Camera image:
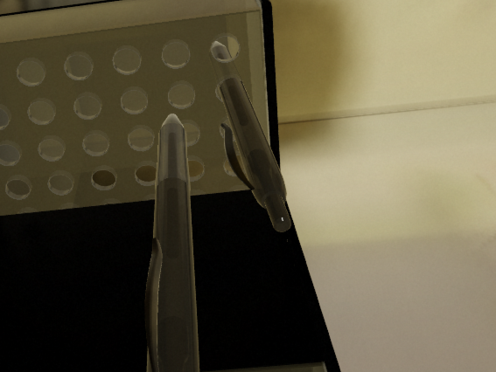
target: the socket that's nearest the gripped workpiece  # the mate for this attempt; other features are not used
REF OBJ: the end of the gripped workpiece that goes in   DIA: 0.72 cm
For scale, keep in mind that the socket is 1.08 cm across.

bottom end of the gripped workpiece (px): [172, 116]
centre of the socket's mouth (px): [181, 96]
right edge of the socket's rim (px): [194, 96]
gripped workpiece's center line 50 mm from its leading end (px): [172, 183]
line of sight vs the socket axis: 28.3°
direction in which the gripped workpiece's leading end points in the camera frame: [0.02, -0.36, 0.93]
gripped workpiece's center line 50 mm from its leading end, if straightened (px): [173, 196]
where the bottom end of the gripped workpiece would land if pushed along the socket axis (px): [172, 98]

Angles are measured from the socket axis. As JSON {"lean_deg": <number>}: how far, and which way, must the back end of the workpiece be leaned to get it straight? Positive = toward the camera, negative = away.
{"lean_deg": -5.6}

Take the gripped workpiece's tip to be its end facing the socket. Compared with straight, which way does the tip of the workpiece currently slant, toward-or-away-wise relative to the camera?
Away from the camera

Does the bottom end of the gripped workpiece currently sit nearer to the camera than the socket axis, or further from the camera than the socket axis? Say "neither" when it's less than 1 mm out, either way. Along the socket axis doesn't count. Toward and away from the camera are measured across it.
neither

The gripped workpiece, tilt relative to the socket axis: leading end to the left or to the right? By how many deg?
right, 0.2°
